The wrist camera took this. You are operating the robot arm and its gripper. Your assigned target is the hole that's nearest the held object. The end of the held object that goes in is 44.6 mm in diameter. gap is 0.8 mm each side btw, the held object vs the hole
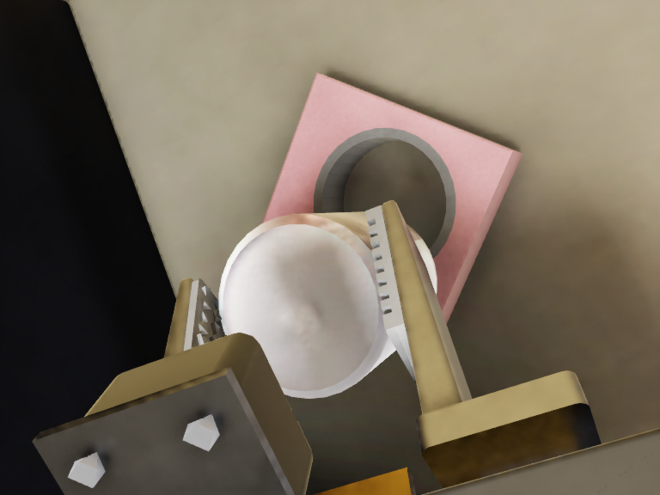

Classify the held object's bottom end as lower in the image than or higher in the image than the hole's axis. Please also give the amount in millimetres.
24.5 mm lower
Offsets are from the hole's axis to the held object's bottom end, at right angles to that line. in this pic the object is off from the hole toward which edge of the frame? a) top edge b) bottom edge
b
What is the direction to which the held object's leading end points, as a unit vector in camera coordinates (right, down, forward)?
[0.34, -0.06, 0.94]
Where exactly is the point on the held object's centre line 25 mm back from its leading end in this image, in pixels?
(344, 290)
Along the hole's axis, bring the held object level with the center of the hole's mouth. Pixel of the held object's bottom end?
(393, 272)
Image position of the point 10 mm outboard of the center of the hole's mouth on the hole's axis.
(371, 204)
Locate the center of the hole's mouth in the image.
(381, 204)
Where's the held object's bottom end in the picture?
(369, 280)
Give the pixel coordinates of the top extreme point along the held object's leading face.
(356, 212)
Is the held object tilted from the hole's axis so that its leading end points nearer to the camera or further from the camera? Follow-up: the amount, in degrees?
5 deg further
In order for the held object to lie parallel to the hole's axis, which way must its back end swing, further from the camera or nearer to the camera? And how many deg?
5 deg further
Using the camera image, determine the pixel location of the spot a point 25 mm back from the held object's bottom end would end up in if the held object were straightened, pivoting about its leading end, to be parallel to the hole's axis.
(337, 291)
